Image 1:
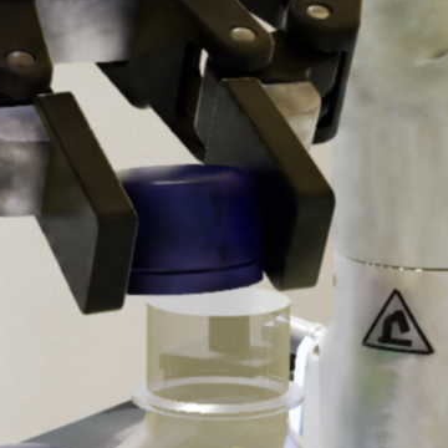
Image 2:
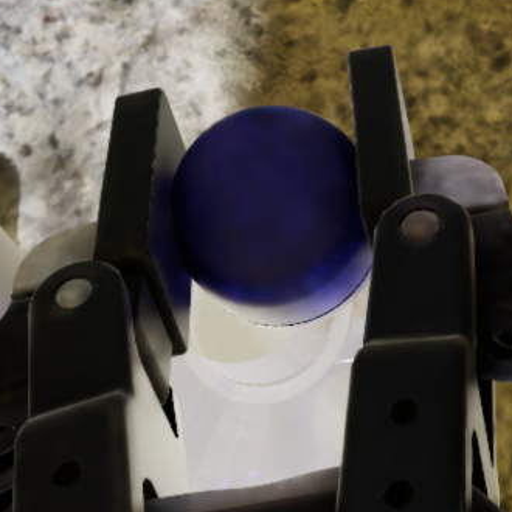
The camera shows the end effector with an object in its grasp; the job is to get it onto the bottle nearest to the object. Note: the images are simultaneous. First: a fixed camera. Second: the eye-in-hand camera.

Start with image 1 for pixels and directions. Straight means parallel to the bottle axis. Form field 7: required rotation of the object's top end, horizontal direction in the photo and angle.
Right, 3°
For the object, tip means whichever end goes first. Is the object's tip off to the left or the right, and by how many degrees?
The right, 3°
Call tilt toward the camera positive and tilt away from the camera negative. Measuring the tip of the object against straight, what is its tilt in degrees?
+3°
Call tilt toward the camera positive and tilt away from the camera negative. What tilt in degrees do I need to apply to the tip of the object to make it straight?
-3°
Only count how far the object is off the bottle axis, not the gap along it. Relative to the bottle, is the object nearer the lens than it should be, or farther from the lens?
Nearer
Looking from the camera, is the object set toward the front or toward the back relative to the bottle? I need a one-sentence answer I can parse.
It is set toward the front.
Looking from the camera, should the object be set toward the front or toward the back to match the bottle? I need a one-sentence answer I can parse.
It should be set toward the back.
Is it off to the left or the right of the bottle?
left
